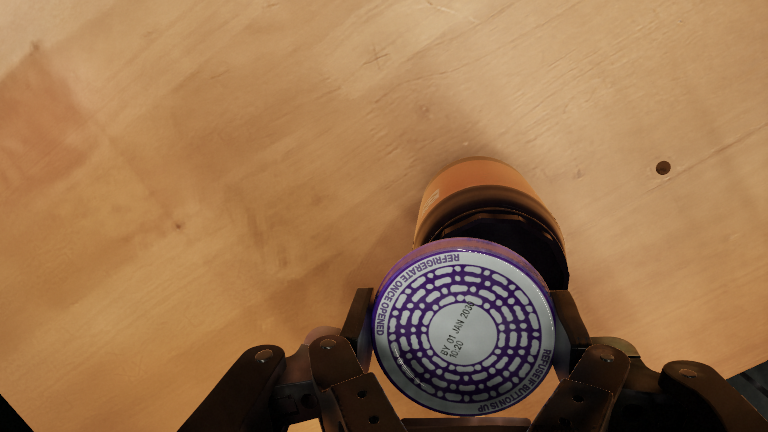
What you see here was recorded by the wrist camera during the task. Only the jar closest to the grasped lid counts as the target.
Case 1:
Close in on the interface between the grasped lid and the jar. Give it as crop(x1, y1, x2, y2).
crop(300, 52, 680, 432)
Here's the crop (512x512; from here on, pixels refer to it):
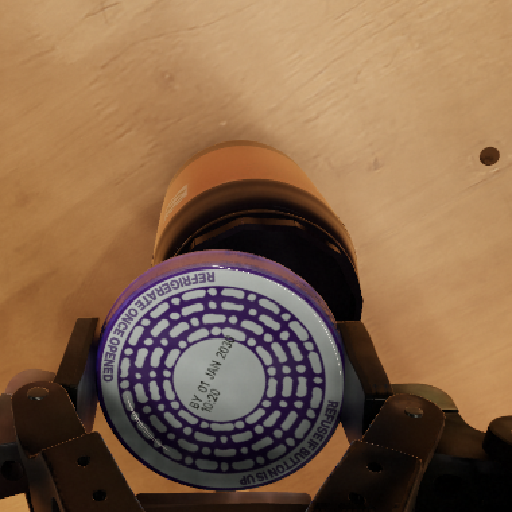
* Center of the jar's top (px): (261, 316)
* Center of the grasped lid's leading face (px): (218, 366)
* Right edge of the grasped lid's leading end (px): (345, 354)
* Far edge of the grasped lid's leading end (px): (233, 473)
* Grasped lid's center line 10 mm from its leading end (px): (219, 383)
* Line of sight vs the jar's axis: 24°
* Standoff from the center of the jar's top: 23.7 mm
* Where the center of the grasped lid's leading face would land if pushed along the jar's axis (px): (216, 330)
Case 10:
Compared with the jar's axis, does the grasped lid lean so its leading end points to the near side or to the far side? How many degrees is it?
Far side, 1°
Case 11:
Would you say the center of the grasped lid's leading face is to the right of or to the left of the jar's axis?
Left
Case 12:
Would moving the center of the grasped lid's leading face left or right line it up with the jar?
Right
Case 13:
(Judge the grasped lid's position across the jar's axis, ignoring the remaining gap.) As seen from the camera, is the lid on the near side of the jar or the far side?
far
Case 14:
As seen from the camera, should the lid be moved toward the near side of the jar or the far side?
near
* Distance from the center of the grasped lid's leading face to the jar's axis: 14.2 mm
